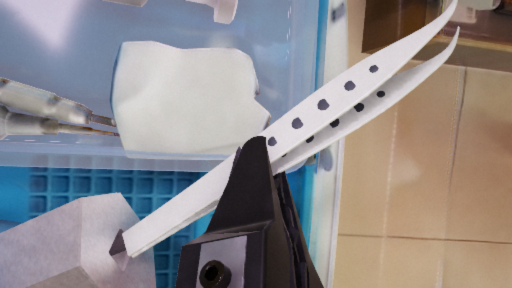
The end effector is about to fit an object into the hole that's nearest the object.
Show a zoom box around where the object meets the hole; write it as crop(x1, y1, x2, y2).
crop(80, 118, 250, 288)
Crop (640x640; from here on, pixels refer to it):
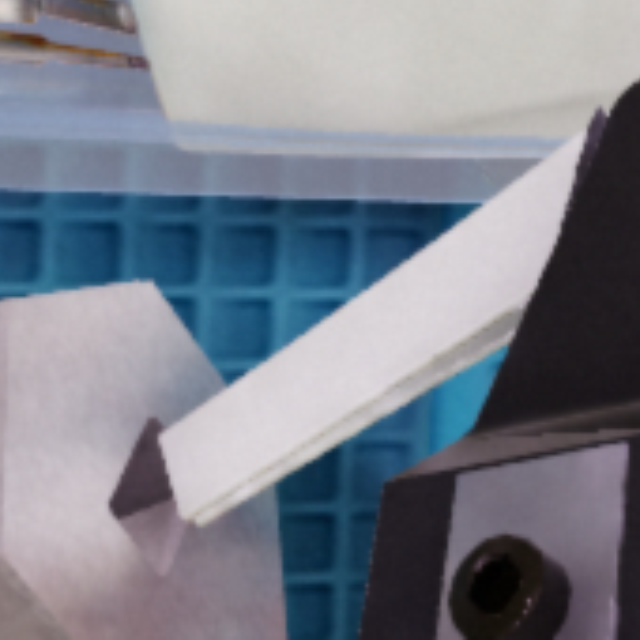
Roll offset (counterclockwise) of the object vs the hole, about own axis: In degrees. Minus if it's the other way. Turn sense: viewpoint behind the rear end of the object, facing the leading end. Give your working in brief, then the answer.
Across its leading end, its midline runs from (168, 437) to (193, 523)
Matched to the hole, that would run from (187, 451) to (173, 510)
So it's rolled about 33° counterclockwise
Answer: +33
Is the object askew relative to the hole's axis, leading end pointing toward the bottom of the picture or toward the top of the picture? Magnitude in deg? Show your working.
Leading end at (180, 480)
30 mm back along its center line: (516, 261)
If it were straight, that would be at (540, 333)
The difference has a component of 76.4 px toward the top of the picture
At about 14.06 px/mm, that's 76.4 / 14.06 = 5.4 mm
Its rear end leans asin(5.4 / 30) = 10° that way, so its leading end points toward the bottom of the picture
Answer: 10° down
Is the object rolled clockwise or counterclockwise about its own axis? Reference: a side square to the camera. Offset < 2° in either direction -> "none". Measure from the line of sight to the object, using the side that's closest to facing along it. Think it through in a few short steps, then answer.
Across its leading end, its midline runs from (168, 437) to (193, 523)
Square to the camera, that would run from (153, 436) to (208, 523)
So it's rolled about 33° clockwise
Answer: Clockwise
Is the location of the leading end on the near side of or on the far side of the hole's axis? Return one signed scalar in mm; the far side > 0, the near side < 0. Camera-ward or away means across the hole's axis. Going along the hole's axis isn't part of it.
-0.1
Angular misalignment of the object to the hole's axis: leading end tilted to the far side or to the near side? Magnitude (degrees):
5° to the near side
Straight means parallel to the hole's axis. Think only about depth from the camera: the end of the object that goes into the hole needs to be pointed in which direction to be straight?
Away from the camera
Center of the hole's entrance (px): (157, 493)
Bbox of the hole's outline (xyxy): [105, 411, 204, 580]
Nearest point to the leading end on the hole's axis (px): (182, 483)
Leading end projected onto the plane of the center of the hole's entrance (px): (156, 490)
